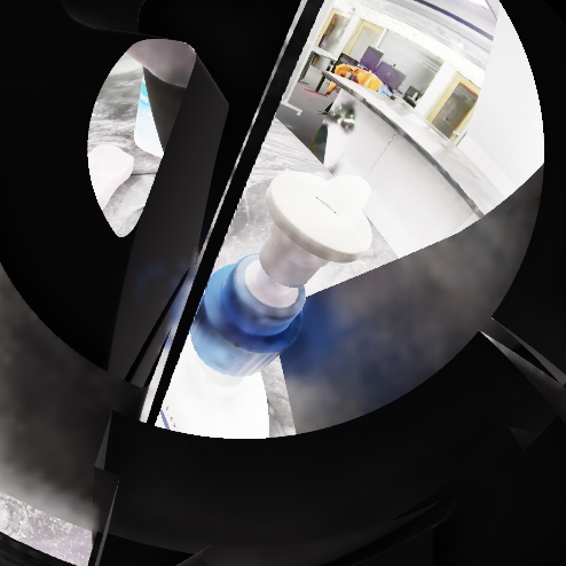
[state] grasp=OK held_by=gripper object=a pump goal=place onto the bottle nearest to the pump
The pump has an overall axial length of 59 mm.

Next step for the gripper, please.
Shift the pump 6 mm right and 3 mm up in the image. Then slide it straight on.
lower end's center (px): (234, 335)
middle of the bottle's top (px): (226, 360)
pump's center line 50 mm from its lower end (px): (307, 232)
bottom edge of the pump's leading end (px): (234, 378)
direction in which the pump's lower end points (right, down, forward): [-0.28, 0.52, 0.81]
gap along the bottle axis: 30 mm
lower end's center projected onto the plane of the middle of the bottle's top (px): (212, 365)
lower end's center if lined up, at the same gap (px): (250, 330)
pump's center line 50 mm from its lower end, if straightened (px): (307, 232)
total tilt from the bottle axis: 0°
